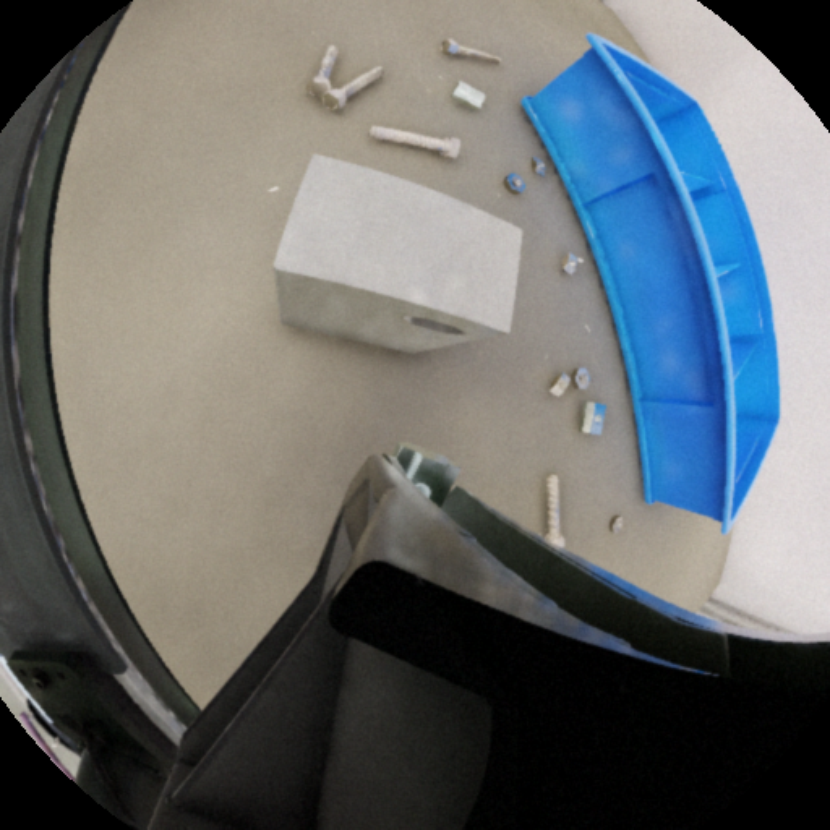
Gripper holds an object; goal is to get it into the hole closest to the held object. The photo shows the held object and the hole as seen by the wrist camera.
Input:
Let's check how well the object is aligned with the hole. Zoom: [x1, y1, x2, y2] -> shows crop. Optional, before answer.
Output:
[310, 230, 590, 510]
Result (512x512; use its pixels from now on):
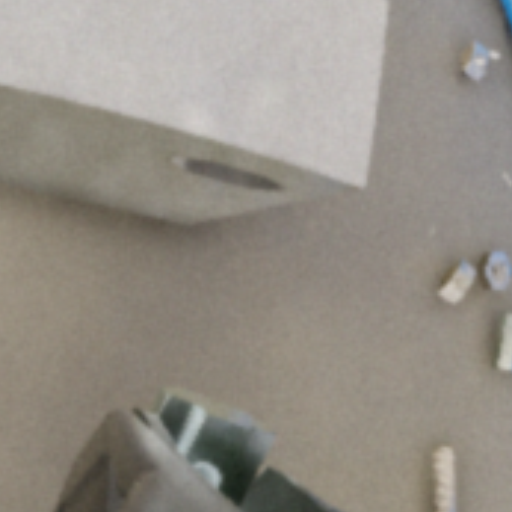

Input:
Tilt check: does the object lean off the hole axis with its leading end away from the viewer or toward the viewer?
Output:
toward

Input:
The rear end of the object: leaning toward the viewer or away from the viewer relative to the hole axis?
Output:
away
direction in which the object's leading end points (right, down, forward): [0.43, -0.90, -0.12]
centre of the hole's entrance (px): (228, 174)

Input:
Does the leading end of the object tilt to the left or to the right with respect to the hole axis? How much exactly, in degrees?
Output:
15 degrees right

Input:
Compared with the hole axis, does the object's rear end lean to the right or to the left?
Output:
left
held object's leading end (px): (219, 408)
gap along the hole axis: 35.9 mm
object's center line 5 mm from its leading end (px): (204, 439)
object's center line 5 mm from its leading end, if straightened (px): (212, 442)
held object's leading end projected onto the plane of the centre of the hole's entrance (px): (265, 161)

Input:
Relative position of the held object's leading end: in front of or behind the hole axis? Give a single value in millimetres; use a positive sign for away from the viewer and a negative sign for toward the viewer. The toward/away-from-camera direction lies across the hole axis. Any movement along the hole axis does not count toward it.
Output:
-12.1

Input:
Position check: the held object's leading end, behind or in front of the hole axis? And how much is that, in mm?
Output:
12.1 mm in front
